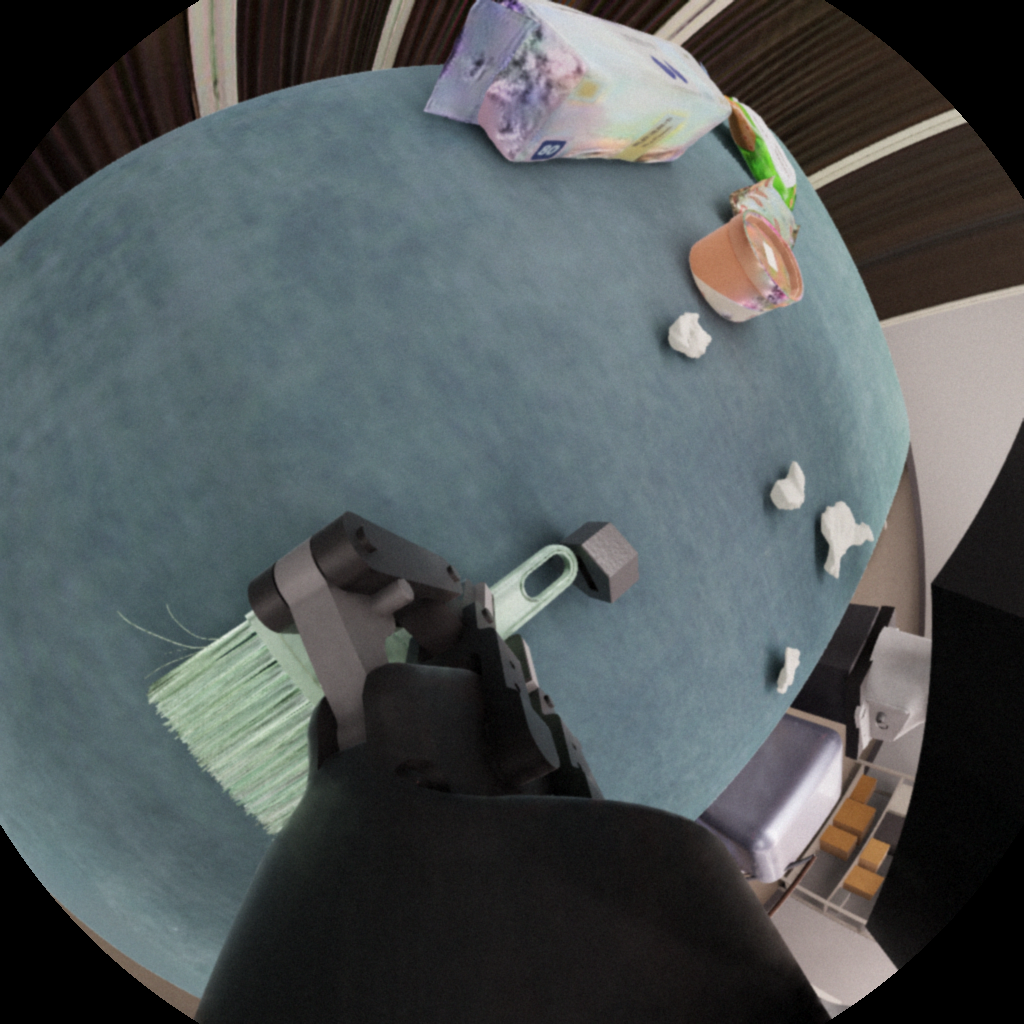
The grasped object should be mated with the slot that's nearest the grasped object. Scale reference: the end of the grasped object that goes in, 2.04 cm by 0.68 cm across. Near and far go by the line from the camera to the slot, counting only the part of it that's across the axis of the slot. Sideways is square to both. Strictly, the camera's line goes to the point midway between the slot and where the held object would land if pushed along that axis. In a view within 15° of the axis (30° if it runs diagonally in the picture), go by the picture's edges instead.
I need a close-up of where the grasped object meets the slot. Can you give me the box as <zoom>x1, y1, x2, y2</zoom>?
<zoom>490, 490, 640, 640</zoom>
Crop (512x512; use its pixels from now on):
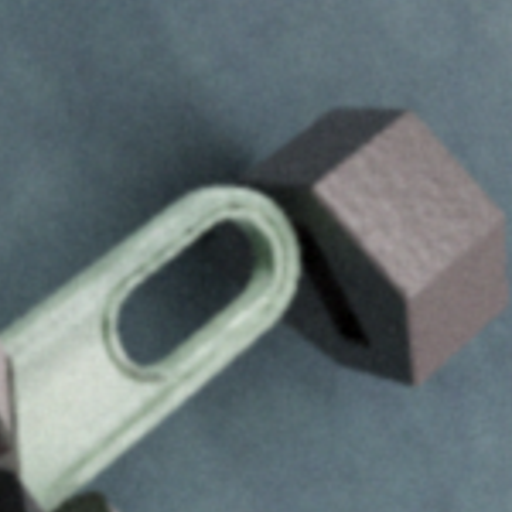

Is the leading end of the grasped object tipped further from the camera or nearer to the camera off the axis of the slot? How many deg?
further, 1°

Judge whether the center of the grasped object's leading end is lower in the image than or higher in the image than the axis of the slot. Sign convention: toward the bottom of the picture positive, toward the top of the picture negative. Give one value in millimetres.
-11.0

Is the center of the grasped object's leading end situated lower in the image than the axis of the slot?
no
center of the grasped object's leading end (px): (278, 219)
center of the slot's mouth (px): (325, 284)
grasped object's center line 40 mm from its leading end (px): (50, 402)
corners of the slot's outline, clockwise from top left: (277, 219), (306, 223), (373, 348), (343, 340)
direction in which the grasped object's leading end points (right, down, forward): [0.76, -0.54, 0.36]
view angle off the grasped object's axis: 66°
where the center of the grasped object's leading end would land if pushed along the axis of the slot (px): (286, 212)
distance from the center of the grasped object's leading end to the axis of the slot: 12.1 mm
